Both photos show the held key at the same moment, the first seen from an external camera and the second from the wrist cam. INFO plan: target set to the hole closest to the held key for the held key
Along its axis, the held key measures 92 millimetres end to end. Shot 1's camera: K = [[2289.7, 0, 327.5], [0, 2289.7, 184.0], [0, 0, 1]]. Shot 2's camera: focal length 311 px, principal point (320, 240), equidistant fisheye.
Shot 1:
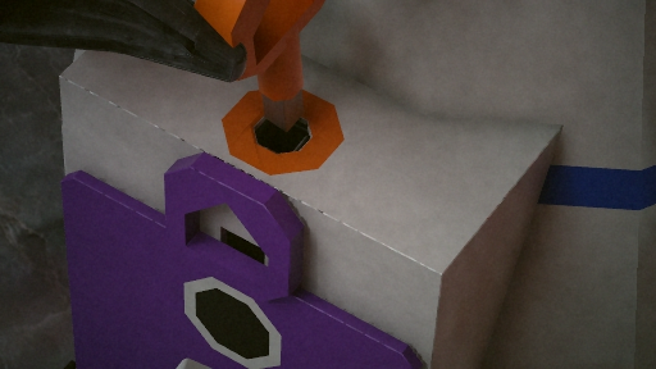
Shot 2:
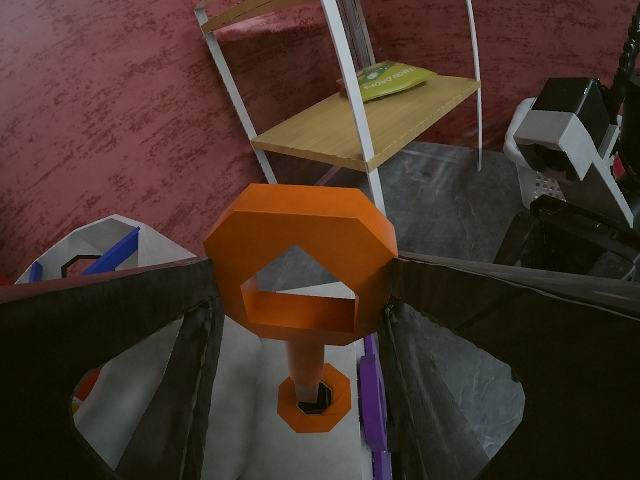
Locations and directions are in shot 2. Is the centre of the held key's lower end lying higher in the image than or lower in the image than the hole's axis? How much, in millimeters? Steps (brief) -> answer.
Lower end at (308, 396), hole at (313, 397)
Gap along the axis ≈ 2.4 mm
Pushed straight in, it lands at (309, 398)
Its miss has a component of 0.7 px toward the bottom of the picture
Scale that way ≈ 2.14 px/mm
Offset = 0.7 / 2.14 = 0.3 mm
Answer: Lower, 0.3 mm

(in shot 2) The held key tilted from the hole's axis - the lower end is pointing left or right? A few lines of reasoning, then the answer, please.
Lower end at (308, 396)
50 mm back along its center line: (304, 326)
If it were straight, that would be at (259, 339)
The difference has a component of 42.2 px right
At about 3.24 px/mm, that's 42.2 / 3.24 = 13.0 mm
Its back end leans asin(13.0 / 50) = 15° that way, so its lower end points left
Answer: Left

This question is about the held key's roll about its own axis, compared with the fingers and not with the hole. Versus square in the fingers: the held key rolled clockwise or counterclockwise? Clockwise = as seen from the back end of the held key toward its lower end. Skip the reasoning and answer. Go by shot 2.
Clockwise

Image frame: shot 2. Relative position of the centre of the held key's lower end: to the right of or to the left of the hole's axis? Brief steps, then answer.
Lower end at (308, 396), hole at (313, 397)
Gap along the axis ≈ 2.4 mm
Pushed straight in, it lands at (309, 398)
Its miss has a component of 3.6 px left
Scale that way ≈ 2.29 px/mm
Offset = 3.6 / 2.29 = 1.6 mm
Answer: Left

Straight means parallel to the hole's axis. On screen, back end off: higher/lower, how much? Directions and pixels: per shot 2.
Higher, 5°

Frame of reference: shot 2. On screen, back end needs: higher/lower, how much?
Lower, 5°

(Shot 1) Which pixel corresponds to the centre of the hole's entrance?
(282, 129)

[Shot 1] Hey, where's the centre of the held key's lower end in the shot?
(285, 119)

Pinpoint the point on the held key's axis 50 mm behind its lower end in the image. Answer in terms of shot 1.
(274, 28)

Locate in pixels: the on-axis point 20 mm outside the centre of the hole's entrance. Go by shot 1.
(284, 79)

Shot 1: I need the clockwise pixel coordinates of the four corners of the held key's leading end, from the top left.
(283, 104), (302, 117), (287, 135), (267, 121)

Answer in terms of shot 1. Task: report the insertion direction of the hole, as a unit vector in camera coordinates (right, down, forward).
[-0.04, 0.66, 0.75]

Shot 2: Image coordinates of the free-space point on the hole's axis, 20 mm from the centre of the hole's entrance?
(298, 380)

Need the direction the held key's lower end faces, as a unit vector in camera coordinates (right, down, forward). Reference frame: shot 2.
[-0.01, 0.80, 0.60]

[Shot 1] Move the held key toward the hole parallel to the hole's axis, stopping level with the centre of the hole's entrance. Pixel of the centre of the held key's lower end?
(284, 125)
